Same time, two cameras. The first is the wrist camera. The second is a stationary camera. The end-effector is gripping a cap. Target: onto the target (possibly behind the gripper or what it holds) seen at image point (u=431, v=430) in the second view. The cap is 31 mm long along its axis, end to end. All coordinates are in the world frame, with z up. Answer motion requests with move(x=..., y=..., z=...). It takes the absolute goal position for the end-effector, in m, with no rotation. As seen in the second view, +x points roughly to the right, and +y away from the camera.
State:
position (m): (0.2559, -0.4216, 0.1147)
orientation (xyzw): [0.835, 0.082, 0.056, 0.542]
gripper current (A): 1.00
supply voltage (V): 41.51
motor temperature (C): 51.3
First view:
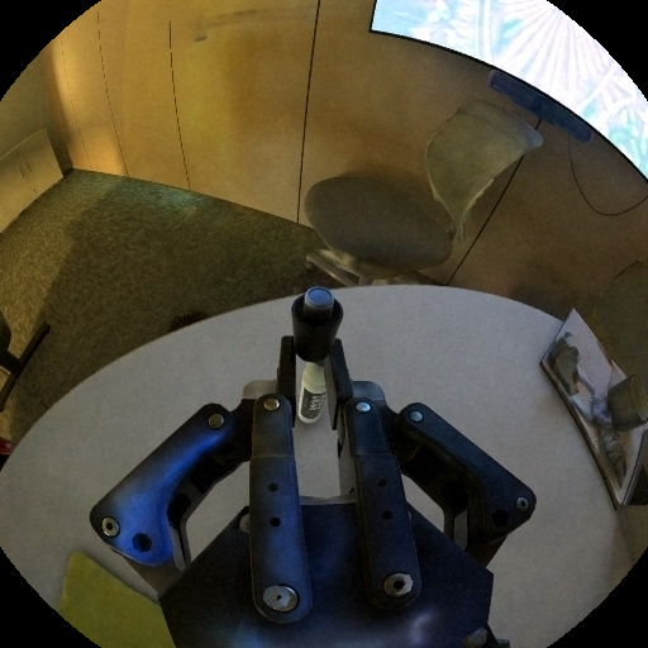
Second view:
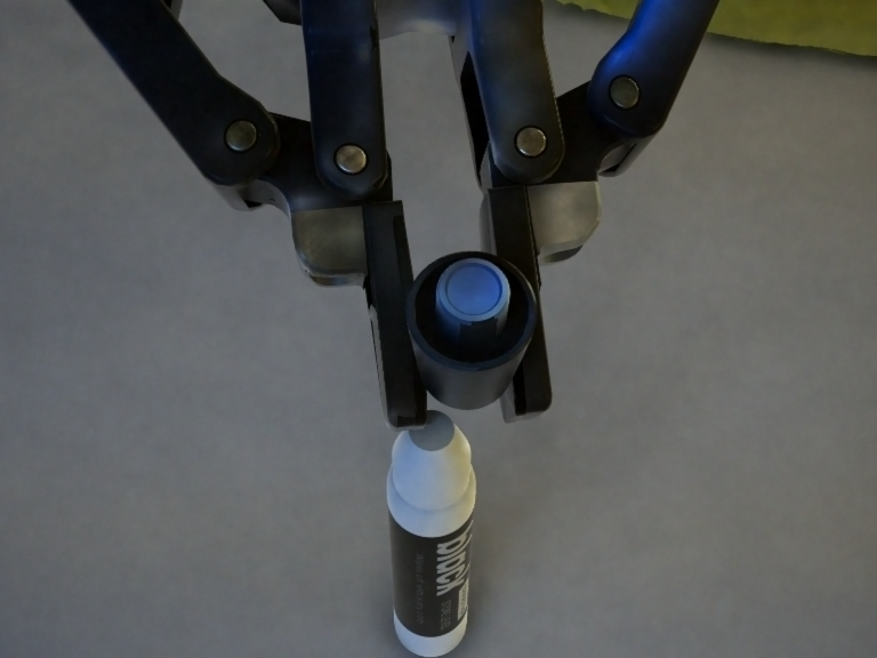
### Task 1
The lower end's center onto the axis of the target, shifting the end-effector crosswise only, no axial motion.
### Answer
move(x=0.2505, y=-0.4253, z=0.1147)
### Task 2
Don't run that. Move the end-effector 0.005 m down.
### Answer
move(x=0.2559, y=-0.4216, z=0.1097)
